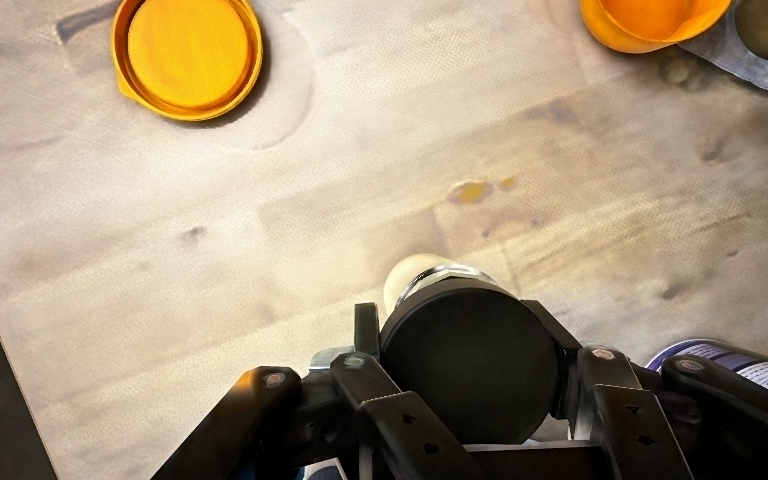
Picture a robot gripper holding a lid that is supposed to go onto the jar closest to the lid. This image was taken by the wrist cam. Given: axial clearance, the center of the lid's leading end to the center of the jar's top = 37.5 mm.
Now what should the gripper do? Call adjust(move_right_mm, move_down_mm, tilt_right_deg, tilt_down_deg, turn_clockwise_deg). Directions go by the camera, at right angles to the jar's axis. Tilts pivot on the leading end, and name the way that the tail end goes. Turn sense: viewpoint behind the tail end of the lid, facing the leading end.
adjust(6.7, -0.5, -1, -5, 0)

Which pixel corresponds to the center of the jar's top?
(458, 330)

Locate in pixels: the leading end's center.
(459, 361)

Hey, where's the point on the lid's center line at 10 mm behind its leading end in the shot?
(466, 375)

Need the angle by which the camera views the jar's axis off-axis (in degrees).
17°

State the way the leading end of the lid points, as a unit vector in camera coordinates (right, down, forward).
[-0.05, -0.13, 0.99]

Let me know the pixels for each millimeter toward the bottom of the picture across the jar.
2.7

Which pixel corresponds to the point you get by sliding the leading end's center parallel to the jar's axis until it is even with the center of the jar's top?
(440, 332)

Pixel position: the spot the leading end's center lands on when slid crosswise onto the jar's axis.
(481, 359)

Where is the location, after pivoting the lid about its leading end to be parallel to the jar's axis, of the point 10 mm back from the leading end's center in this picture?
(466, 372)
